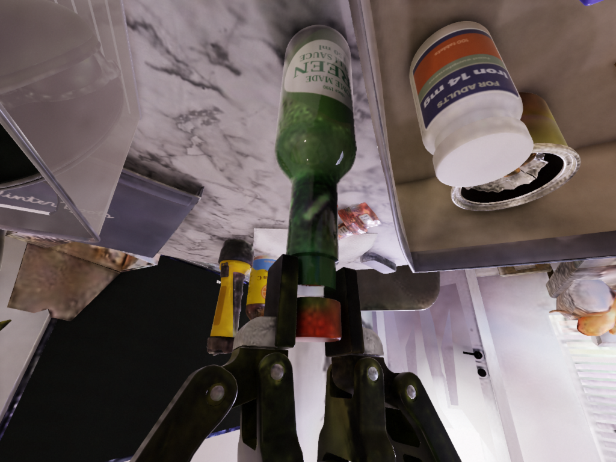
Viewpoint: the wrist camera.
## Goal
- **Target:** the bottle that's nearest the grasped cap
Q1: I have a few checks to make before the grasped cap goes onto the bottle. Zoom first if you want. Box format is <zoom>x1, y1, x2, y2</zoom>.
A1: <zoom>270, 280, 370, 380</zoom>
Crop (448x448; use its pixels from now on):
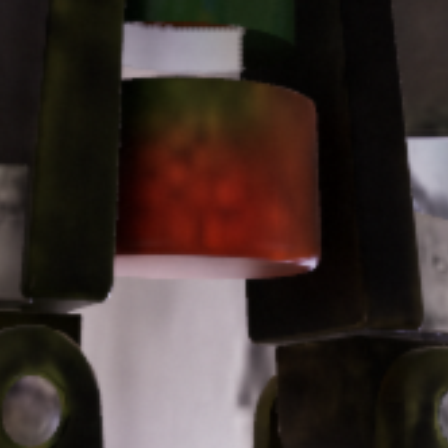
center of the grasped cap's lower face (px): (186, 105)
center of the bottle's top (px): (183, 49)
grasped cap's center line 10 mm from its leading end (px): (185, 209)
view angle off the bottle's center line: 77 degrees
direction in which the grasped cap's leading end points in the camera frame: [0.02, -0.88, 0.47]
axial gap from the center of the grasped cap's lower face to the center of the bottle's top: 5.2 mm
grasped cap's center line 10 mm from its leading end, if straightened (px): (183, 210)
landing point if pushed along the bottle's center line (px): (188, 53)
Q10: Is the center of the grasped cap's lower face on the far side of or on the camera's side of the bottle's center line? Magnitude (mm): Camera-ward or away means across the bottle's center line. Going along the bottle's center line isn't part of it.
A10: 1.6 mm to the far side
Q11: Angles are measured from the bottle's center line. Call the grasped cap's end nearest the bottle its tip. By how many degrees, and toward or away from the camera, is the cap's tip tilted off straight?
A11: 2 degrees, away from the camera.
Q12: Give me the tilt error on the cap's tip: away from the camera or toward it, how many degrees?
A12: Away from the camera, 2°
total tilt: 2 degrees
